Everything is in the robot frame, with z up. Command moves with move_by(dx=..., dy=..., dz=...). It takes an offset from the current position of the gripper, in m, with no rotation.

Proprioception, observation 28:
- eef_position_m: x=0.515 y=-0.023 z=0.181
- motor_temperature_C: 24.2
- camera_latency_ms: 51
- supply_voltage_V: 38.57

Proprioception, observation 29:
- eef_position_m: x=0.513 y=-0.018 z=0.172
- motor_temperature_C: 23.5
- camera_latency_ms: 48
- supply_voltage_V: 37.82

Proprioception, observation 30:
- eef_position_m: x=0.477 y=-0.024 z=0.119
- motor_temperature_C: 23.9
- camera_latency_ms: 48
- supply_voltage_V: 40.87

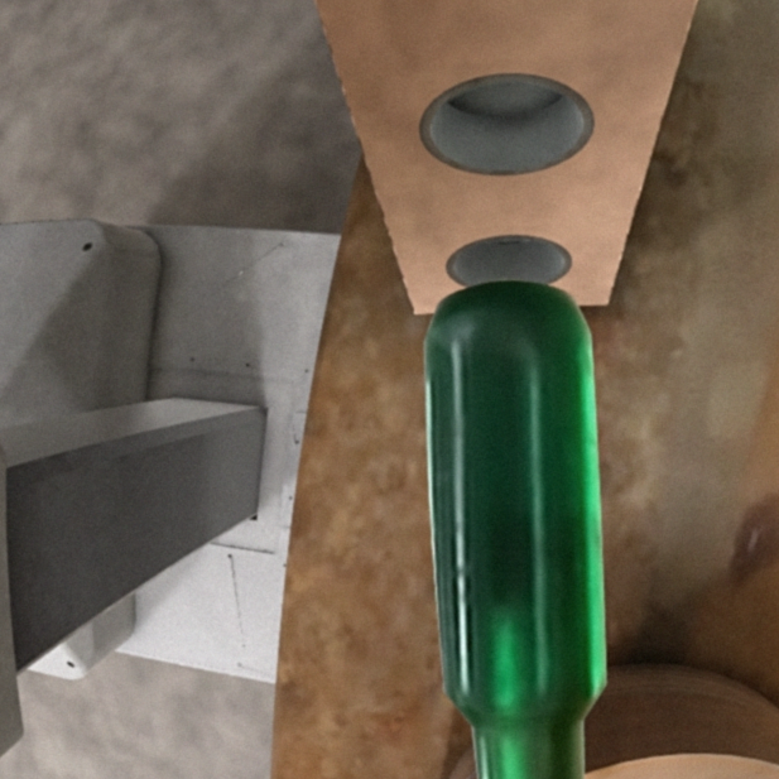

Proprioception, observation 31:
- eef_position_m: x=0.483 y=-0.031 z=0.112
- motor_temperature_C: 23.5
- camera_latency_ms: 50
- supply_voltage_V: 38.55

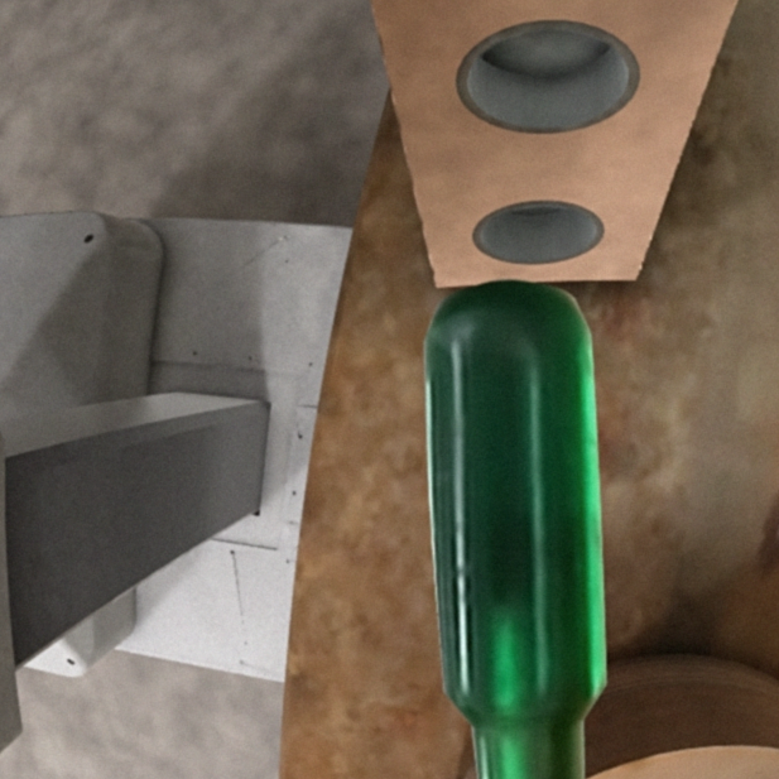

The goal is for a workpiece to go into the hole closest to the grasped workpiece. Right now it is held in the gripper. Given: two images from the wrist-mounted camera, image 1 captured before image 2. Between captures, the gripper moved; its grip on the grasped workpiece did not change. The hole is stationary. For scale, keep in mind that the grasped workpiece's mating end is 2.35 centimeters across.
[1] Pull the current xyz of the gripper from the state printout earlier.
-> x=0.483 y=-0.031 z=0.112

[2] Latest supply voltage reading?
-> 38.55 V
